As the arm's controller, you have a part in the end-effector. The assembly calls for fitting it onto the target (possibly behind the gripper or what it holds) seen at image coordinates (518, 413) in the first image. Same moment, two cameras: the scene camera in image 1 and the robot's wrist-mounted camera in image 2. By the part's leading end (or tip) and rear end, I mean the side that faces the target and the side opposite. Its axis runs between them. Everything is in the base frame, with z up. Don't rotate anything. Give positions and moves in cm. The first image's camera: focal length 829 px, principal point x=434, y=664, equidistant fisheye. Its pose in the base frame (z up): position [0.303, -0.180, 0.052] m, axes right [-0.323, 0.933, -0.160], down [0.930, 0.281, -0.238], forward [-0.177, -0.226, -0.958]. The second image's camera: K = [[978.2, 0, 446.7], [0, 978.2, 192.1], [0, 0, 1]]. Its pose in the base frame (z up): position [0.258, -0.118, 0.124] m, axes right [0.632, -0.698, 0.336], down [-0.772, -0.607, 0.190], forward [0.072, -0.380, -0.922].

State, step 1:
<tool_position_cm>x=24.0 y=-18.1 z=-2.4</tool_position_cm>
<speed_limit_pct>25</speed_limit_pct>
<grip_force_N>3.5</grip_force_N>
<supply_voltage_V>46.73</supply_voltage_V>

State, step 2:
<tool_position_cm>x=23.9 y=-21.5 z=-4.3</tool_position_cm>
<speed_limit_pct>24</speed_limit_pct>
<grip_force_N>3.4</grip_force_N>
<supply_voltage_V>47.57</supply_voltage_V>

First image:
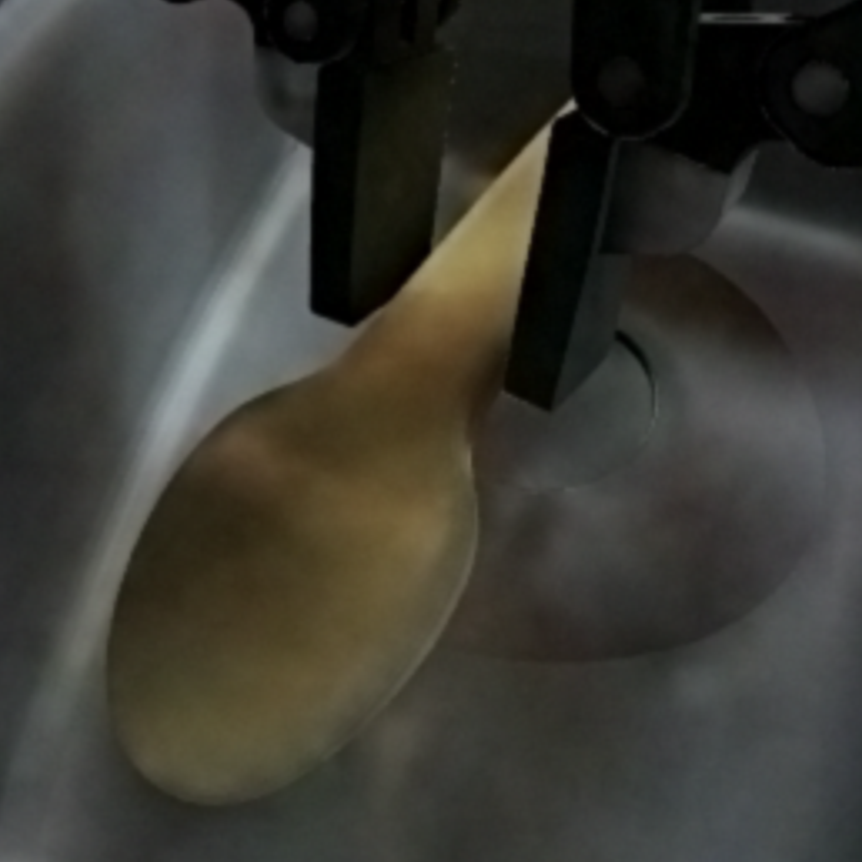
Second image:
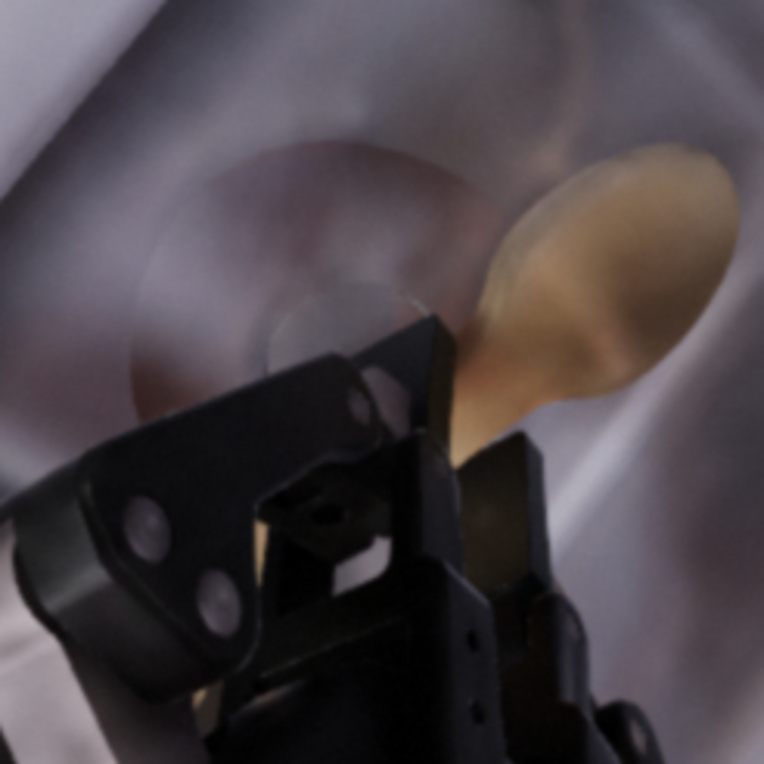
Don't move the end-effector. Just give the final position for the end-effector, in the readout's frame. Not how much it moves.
x=23.9 y=-21.5 z=-4.3
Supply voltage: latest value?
47.57 V
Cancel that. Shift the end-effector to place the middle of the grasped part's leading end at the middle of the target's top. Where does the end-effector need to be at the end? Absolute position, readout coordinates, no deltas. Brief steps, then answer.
Now at x=23.9 y=-21.5 z=-4.3
Move by x=0.4 y=0.3 z=-2.0
x: 23.9 + 0.4 = 24.3
y: -21.5 + 0.3 = -21.2
z: -4.3 - 2.0 = -6.3
=> x=24.3 y=-21.2 z=-6.3
